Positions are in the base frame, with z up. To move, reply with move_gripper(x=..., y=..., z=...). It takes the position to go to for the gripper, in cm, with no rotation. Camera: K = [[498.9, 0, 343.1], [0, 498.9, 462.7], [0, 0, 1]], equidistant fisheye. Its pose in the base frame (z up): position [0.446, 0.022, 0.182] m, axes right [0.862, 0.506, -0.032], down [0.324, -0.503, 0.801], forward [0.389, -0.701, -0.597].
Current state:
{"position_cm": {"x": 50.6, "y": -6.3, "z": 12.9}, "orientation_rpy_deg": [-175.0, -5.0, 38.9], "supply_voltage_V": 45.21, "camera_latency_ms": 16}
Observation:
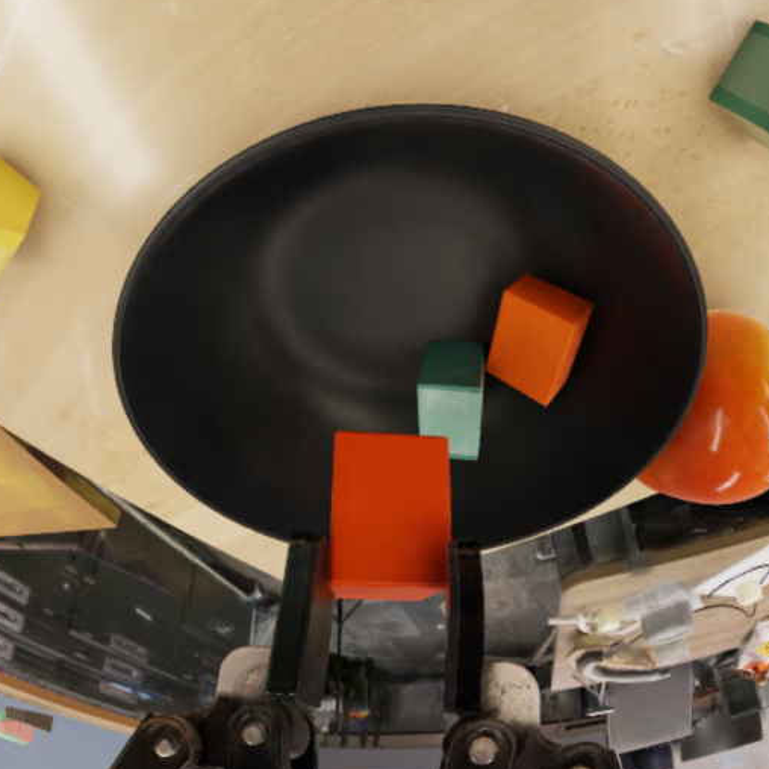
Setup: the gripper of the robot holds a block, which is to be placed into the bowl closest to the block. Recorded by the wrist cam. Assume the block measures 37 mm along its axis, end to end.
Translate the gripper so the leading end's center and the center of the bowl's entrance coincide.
move_gripper(x=51.2, y=-5.5, z=12.0)
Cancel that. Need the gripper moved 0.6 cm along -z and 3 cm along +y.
move_gripper(x=50.6, y=-3.3, z=12.3)
